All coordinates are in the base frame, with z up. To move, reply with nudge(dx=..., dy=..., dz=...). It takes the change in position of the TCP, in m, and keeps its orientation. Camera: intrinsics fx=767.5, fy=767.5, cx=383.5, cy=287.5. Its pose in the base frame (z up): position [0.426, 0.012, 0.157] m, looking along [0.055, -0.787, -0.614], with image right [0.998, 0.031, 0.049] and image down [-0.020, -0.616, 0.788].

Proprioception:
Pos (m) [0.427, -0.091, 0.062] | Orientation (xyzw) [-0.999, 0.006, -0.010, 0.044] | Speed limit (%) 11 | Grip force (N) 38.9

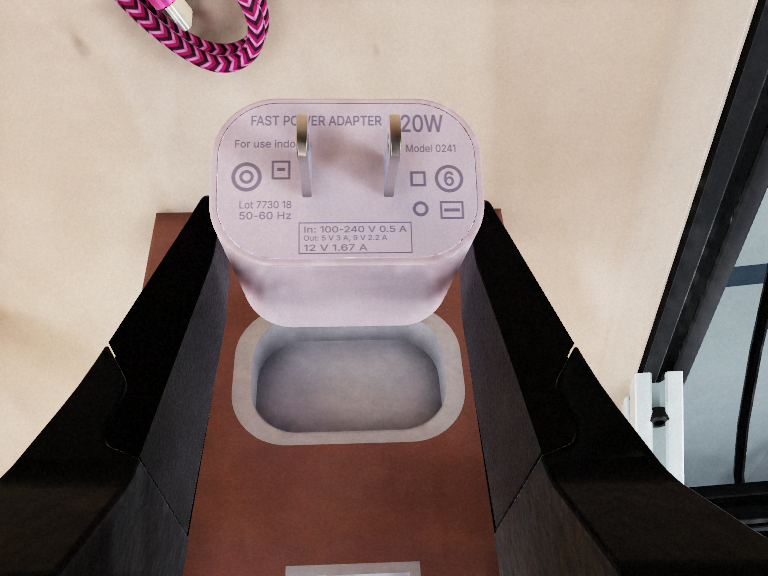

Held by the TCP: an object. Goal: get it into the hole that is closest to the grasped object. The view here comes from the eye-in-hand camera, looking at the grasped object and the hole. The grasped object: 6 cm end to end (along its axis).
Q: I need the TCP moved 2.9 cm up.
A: nudge(dx=0.000, dy=0.000, dz=0.029)
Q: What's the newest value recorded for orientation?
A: [-0.999, 0.006, -0.010, 0.044]
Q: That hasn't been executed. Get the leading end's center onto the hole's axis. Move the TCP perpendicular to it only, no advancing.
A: nudge(dx=0.000, dy=0.000, dz=0.002)
